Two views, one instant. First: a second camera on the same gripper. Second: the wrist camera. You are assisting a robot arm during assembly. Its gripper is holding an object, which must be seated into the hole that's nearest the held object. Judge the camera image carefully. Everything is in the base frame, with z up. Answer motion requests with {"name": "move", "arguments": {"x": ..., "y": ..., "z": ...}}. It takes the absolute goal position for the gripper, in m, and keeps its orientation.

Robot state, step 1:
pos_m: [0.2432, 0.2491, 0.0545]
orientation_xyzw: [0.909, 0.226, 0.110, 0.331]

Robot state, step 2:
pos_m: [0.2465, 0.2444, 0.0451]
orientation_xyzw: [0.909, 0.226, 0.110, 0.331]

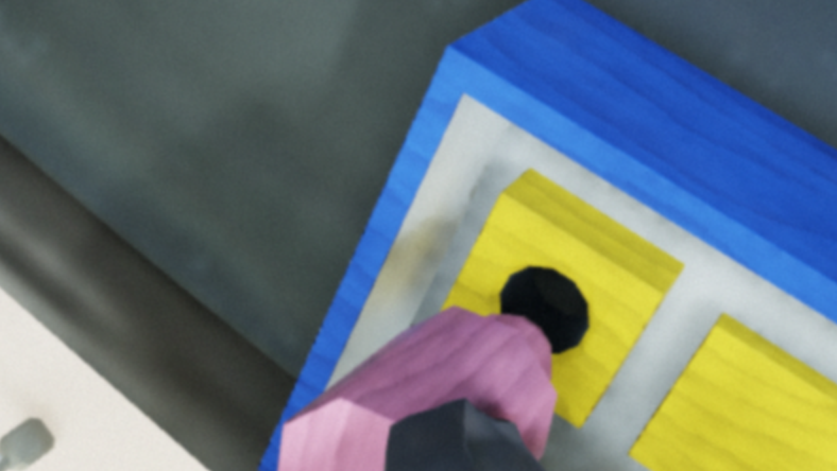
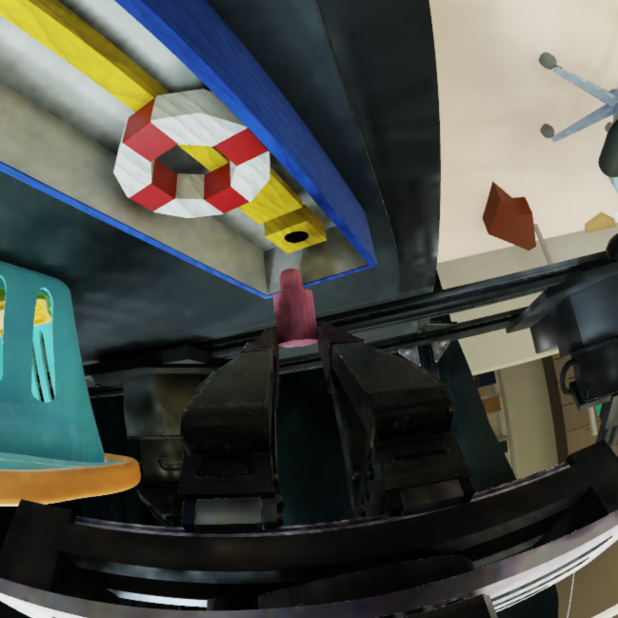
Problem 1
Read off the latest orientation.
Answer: [0.909, 0.226, 0.110, 0.331]
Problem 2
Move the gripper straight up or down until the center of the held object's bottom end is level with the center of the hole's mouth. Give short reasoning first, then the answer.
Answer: Now at [0.2465, 0.2444, 0.0451]
Move by [0.0000, 0.0000, -0.0161]
x: 0.2465 + 0.0000 = 0.2465
y: 0.2444 + 0.0000 = 0.2444
z: 0.0451 - 0.0161 = 0.0290
So: {"name": "move", "arguments": {"x": 0.2465, "y": 0.2444, "z": 0.0290}}
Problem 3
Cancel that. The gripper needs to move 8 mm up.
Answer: {"name": "move", "arguments": {"x": 0.2465, "y": 0.2444, "z": 0.0531}}
